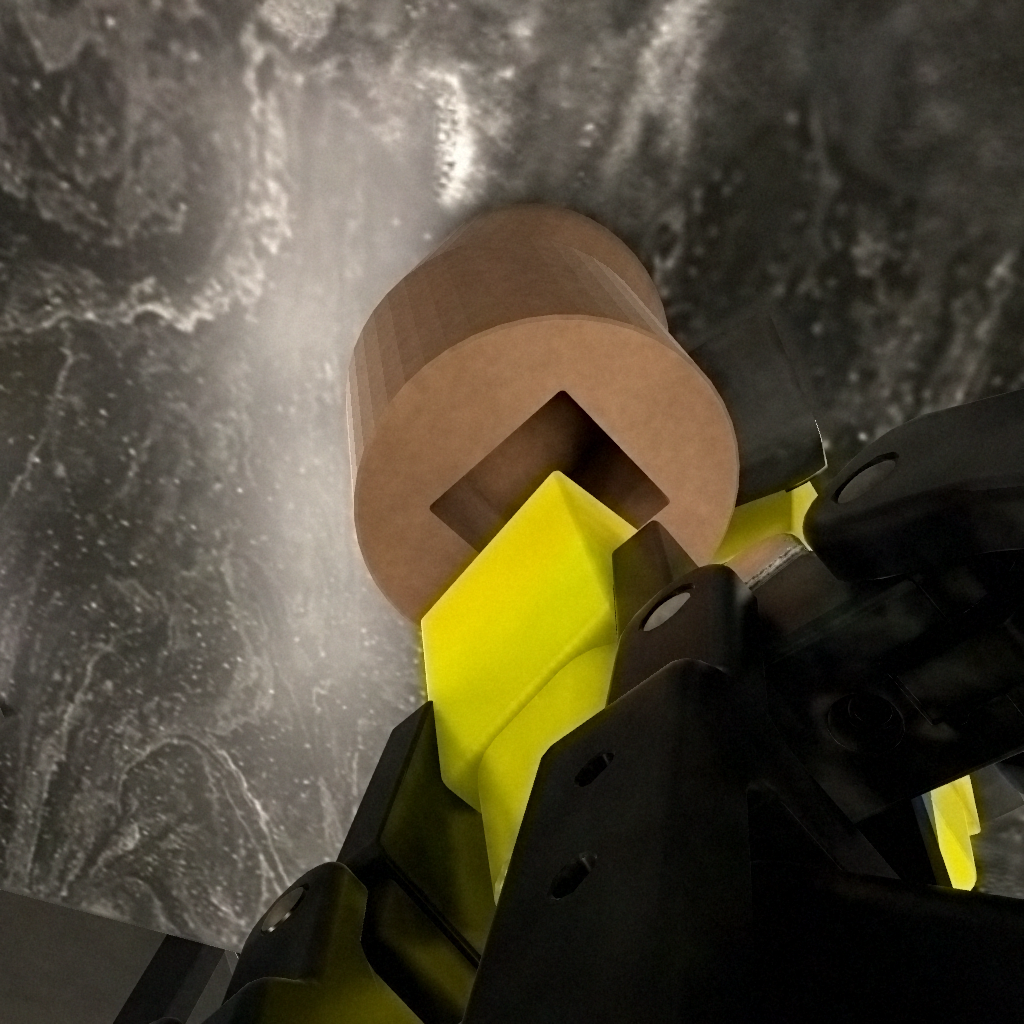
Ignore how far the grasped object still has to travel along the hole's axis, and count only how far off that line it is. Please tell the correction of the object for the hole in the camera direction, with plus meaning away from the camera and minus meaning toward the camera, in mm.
+5.1 mm

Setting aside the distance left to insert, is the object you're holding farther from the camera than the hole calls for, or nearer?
Nearer

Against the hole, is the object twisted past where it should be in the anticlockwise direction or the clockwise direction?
anticlockwise

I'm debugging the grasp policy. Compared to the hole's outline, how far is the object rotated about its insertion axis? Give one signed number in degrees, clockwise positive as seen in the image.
-7°

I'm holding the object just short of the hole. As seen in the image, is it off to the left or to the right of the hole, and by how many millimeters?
To the left, 3.9 mm

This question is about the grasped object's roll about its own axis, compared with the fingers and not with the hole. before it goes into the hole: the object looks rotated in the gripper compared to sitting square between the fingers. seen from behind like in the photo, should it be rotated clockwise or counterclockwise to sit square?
clockwise

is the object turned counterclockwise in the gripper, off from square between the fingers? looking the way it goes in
yes

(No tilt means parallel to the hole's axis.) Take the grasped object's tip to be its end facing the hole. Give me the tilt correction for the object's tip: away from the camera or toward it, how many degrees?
Toward the camera, 5°

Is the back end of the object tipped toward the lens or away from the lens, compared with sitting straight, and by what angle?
Toward the lens, 5°

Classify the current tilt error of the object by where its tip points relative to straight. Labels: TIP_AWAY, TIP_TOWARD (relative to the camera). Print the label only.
TIP_AWAY
